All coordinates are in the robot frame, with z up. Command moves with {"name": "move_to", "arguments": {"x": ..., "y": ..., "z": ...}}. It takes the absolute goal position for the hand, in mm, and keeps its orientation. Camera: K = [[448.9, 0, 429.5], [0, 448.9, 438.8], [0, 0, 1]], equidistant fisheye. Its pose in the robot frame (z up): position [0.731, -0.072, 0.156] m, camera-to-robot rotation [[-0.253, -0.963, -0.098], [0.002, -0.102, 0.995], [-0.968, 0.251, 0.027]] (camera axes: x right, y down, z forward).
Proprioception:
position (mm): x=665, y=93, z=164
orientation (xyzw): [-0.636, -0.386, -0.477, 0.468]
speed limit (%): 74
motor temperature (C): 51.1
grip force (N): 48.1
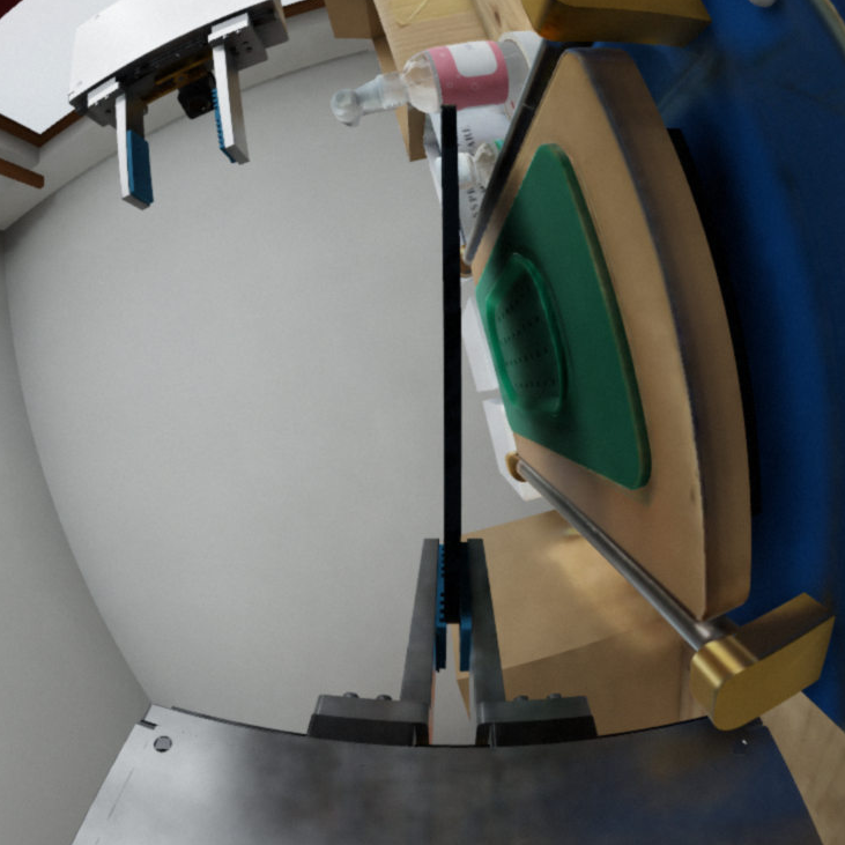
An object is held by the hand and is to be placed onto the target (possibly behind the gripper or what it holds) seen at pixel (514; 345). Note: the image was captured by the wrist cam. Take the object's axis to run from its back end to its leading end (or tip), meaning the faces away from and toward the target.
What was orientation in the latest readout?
[-0.636, -0.386, -0.477, 0.468]
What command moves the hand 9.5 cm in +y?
{"name": "move_to", "arguments": {"x": 665, "y": 188, "z": 164}}
